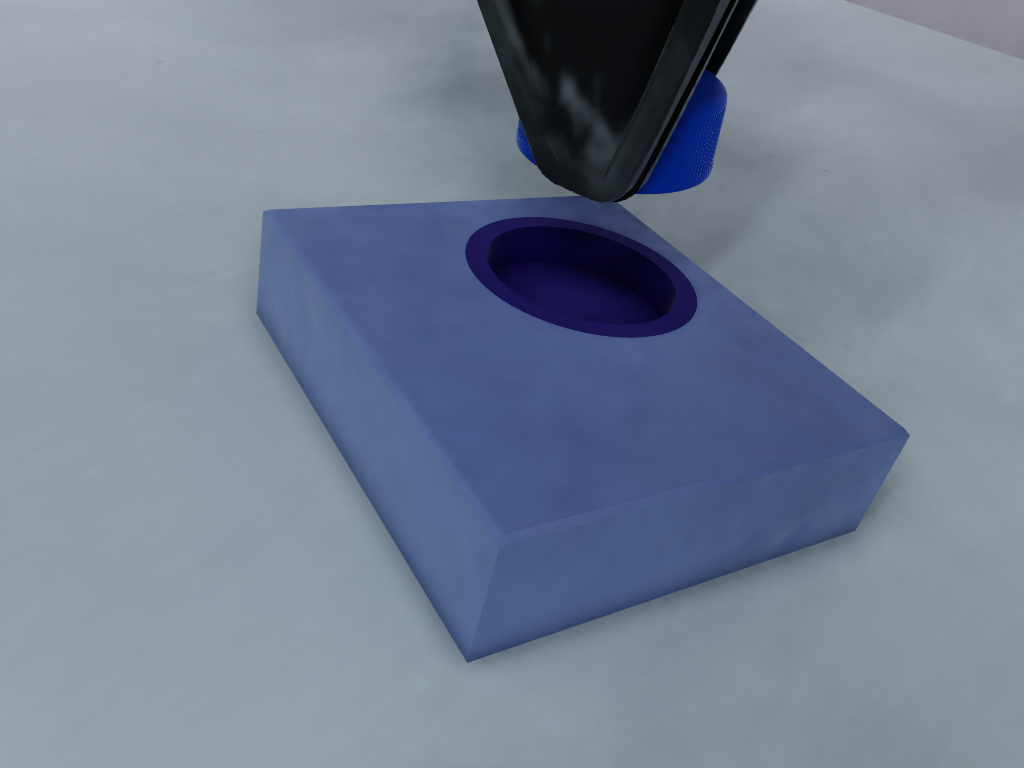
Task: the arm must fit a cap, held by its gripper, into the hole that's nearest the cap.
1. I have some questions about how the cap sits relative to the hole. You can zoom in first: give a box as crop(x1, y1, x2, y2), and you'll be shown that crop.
crop(380, 20, 760, 400)
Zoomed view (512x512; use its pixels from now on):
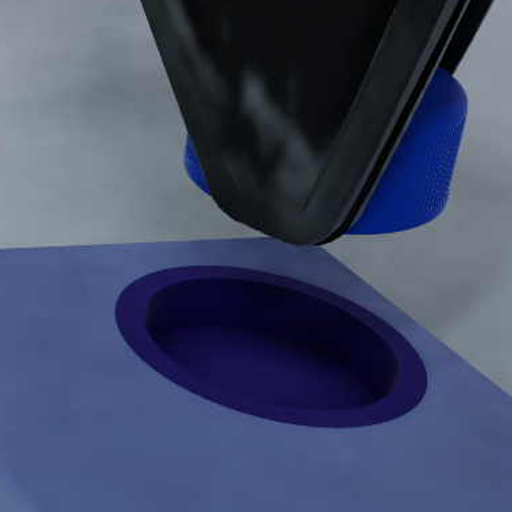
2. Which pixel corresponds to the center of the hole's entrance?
(272, 339)
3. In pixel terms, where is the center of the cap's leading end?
(314, 176)
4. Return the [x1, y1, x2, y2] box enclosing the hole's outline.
[144, 278, 398, 410]
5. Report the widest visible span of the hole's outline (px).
262 px
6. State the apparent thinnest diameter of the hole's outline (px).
116 px
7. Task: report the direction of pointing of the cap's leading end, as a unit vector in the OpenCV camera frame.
[-0.11, 0.80, 0.59]
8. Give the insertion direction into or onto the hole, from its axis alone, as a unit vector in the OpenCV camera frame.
[-0.21, 0.81, 0.55]
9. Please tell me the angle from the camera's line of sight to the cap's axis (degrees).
69°
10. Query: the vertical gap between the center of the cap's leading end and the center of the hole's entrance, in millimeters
22.6 mm
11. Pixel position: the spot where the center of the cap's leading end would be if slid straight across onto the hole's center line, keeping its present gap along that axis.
(320, 170)
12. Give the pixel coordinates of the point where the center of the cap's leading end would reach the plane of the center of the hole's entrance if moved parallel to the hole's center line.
(266, 347)
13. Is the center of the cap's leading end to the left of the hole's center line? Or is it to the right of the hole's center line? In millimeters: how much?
Left, 0.5 mm
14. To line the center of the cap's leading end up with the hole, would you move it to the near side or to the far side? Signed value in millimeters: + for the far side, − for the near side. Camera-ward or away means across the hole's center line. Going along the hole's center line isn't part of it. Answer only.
2.7
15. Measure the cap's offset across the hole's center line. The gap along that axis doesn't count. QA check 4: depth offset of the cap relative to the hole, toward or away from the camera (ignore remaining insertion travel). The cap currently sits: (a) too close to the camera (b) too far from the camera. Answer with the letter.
a
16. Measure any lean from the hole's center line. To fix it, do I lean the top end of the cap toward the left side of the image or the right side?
Right side
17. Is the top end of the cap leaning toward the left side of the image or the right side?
Left side
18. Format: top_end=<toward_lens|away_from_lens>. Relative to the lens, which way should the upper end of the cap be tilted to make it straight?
top_end=away_from_lens
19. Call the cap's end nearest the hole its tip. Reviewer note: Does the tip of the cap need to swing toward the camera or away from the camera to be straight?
The tip needs to swing 3° toward the camera.
